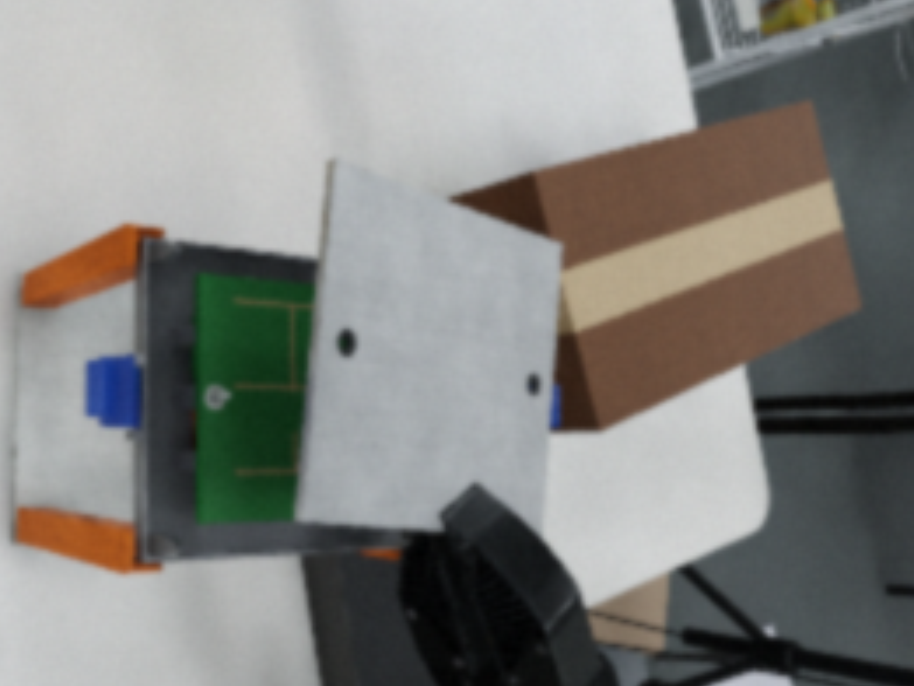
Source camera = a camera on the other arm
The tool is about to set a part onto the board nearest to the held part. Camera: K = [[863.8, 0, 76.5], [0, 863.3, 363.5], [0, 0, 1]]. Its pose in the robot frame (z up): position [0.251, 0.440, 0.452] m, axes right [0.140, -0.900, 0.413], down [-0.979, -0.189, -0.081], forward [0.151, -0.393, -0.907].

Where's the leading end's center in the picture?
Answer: (439,365)
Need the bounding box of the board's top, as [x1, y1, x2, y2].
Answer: [199, 272, 440, 523]
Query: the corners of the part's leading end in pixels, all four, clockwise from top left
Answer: (326,160), (553,245), (533,536), (293,520)
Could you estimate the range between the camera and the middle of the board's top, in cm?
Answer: 38.6 cm
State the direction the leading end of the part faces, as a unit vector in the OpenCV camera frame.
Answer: [-0.52, 0.01, 0.86]
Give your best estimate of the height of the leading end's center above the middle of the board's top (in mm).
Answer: 45.6
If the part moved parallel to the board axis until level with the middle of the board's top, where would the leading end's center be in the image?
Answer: (357,374)
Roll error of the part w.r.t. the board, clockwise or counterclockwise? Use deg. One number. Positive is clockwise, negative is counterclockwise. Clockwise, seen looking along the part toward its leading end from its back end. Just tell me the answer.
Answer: 5
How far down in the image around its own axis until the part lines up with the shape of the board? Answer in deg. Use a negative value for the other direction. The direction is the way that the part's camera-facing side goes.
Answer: 5
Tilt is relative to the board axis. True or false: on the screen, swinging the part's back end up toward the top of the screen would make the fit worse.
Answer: False
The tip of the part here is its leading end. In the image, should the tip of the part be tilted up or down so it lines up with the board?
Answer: down
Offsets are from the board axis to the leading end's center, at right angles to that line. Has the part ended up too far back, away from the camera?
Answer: Yes
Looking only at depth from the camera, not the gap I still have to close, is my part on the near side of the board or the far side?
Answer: It's on the far side.
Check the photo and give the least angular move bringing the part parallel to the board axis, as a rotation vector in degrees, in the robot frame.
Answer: [-7, 2, 0]
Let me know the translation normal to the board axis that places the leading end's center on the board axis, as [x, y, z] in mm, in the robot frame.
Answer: [-14.4, 14.6, 0.0]
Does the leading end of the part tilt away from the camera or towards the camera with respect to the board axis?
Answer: towards
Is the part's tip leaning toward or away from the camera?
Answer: It's leaning toward the camera.
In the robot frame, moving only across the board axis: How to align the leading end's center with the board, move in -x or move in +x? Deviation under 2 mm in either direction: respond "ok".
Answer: -x
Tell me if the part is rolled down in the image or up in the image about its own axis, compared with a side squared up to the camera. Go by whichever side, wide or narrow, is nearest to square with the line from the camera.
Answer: up
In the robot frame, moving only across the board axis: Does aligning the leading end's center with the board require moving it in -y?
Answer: no
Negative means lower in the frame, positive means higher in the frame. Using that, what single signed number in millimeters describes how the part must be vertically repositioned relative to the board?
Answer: -10.5 mm
